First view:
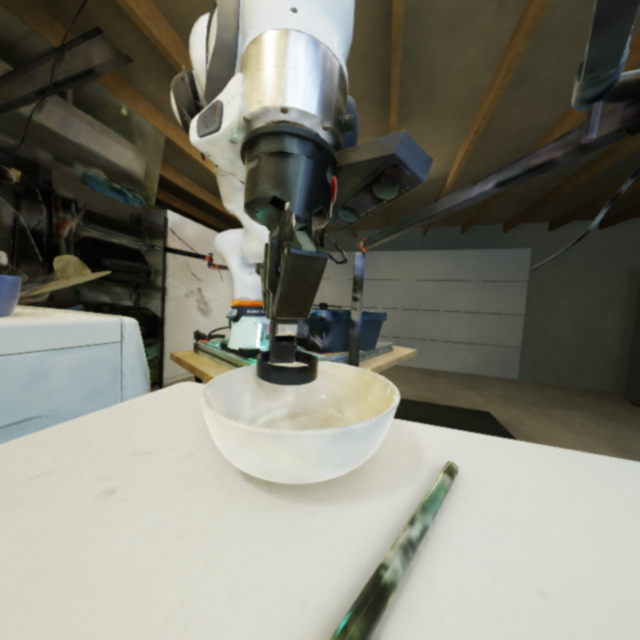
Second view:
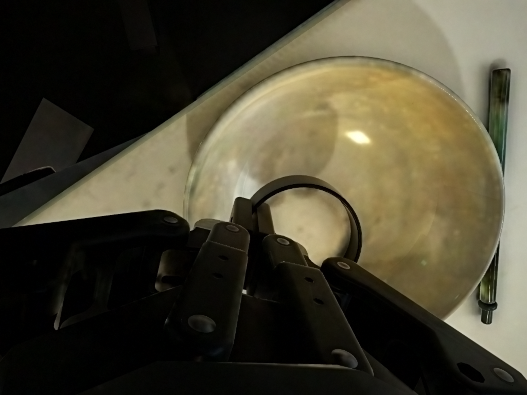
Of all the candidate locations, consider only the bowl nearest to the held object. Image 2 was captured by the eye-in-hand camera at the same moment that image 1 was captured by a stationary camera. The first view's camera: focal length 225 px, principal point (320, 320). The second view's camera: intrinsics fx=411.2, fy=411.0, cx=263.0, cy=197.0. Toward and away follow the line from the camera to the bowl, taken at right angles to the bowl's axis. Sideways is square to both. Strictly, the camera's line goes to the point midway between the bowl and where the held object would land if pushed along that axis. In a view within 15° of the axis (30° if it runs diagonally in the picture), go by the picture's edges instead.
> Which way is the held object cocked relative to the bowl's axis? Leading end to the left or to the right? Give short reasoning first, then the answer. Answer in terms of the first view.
Leading end at (287, 373)
10 mm back along its center line: (288, 362)
If it were straight, that would be at (287, 361)
The difference has a component of 0.6 px to the right
At about 1.22 px/mm, that's 0.6 / 1.22 = 0.5 mm
Its rear end leans asin(0.5 / 10) = 3° that way, so its leading end points to the left
So: left
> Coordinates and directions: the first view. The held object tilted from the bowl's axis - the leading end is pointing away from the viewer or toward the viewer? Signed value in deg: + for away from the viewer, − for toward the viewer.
3
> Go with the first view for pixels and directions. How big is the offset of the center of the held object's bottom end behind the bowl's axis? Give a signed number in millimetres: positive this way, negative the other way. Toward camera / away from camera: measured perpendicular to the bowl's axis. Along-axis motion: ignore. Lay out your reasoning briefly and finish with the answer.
The first view: leading end at (287, 373), bowl at (302, 382)
The second view: leading end at (296, 231), bowl at (340, 225)
Let g be the gap along the axis, d the offset away from the first view's camera, and s the offset to the right in the first view
s ≈ -12.1 mm
In the first view it looks 6.9 mm out along the axis: 0.94 g + 0.33 d + 0.01 s = 6.9
In the second view it looks -6.5 mm out along the axis: 0.41 g - 0.81 d - 0.42 s = -6.5
Solving: g = 2.1 mm, d = 15.4 mm
So: 15.4
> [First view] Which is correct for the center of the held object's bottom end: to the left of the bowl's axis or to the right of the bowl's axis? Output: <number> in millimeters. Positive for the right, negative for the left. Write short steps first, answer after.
Leading end at (287, 373), bowl at (302, 382)
Gap along the axis ≈ 2.0 mm
Pushed straight in, it lands at (287, 376)
Its miss has a component of 15.2 px to the left
Scale that way ≈ 1.26 px/mm
Offset = 15.2 / 1.26 = 12.1 mm
So: -12.1
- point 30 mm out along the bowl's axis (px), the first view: (304, 344)
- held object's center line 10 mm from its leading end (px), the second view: (299, 240)
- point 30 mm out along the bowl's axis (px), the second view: (356, 256)
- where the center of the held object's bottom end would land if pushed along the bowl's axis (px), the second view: (295, 229)
